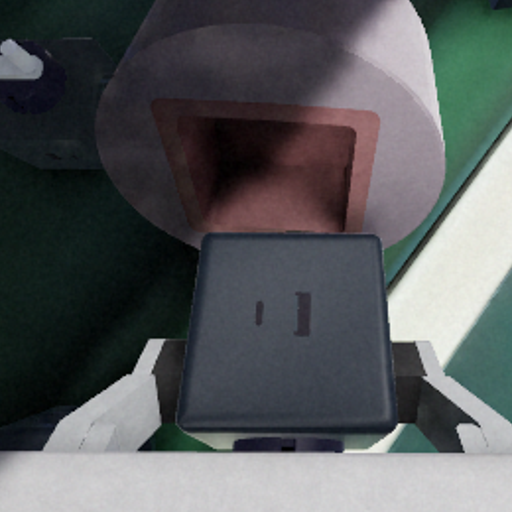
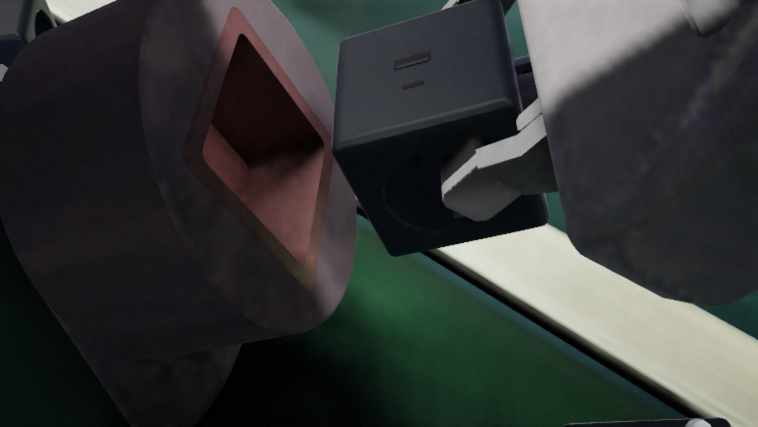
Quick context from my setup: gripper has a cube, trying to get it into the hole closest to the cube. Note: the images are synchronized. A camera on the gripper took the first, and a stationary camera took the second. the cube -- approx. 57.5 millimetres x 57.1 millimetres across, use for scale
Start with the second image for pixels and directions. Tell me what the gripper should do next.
Tilt the cube's tail end 7.4 degrees towards the camera, pivoting on its leading end. Move the cube 9 mm up in the image and 22 mm towards the camera. Then slide it straight in.
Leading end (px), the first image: [293, 265]
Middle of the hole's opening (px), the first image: [269, 181]
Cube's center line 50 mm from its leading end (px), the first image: [289, 414]
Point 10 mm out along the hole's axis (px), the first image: [266, 203]
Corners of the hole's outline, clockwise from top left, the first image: [173, 114], [357, 125], [344, 233], [204, 223]
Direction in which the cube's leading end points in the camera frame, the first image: [0.01, -0.84, 0.54]
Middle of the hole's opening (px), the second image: [272, 149]
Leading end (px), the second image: [361, 150]
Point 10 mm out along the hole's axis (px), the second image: [298, 141]
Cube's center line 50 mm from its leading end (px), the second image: [502, 115]
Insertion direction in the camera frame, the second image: [-0.90, 0.22, 0.38]
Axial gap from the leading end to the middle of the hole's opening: 21 mm
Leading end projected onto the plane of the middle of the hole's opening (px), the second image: [308, 165]
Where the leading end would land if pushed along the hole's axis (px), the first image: [299, 218]
